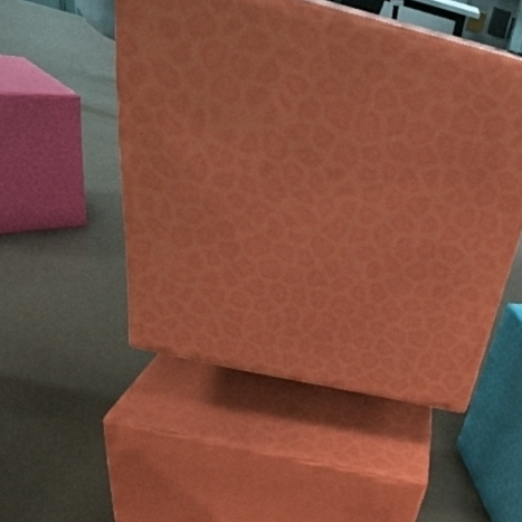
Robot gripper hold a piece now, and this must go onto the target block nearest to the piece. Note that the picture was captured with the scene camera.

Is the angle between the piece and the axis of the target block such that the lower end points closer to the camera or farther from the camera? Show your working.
If it were straight, the piece would be seen about 61° from end-on
It's seen about 64° from end-on
Its rear end leans 64 - 61 = 3° farther from the camera, so its lower end points closer to the camera
So: Closer

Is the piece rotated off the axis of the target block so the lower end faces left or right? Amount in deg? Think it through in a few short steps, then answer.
Lower end at x=319, y=316
50 mm back along its center line: x=359, y=65
If it were straight, that would be at x=359, y=67
The difference has a component of 0.1 px left
At about 5.78 px/mm, that's 0.1 / 5.78 = 0.0 mm
Its rear end leans asin(0.0 / 50) = 0° that way
So: 0°

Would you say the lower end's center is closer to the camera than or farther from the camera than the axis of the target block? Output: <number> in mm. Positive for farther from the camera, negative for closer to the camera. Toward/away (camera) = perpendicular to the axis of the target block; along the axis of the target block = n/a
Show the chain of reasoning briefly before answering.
Lower end at x=319, y=316, target block at x=306, y=361
Gap along the axis ≈ 9.3 mm
Pushed straight on, it lands at x=313, y=351
Its miss has a component of 11.5 px farther from the camera
Scale that way ≈ 2.38 px/mm
Offset = 11.5 / 2.38 = 4.8 mm
So: 4.8

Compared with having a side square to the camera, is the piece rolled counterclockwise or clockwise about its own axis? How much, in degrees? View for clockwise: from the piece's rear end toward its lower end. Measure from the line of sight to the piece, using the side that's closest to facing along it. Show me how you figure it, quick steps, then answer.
Across its lower end, its midline runs from x=176, y=287 to x=453, y=343
Square to the camera, that would run from x=174, y=290 to x=452, y=341
So it's rolled about 2° clockwise
So: Clockwise, 2°

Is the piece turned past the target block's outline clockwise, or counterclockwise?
counterclockwise

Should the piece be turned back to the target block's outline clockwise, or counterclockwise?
clockwise

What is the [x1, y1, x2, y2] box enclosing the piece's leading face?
[123, 243, 465, 415]

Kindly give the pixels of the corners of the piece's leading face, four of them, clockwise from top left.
x=212, y=243, x=444, y=292, x=465, y=415, x=123, y=353

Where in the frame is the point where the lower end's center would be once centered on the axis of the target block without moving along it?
x=312, y=326

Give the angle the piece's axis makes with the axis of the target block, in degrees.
3°
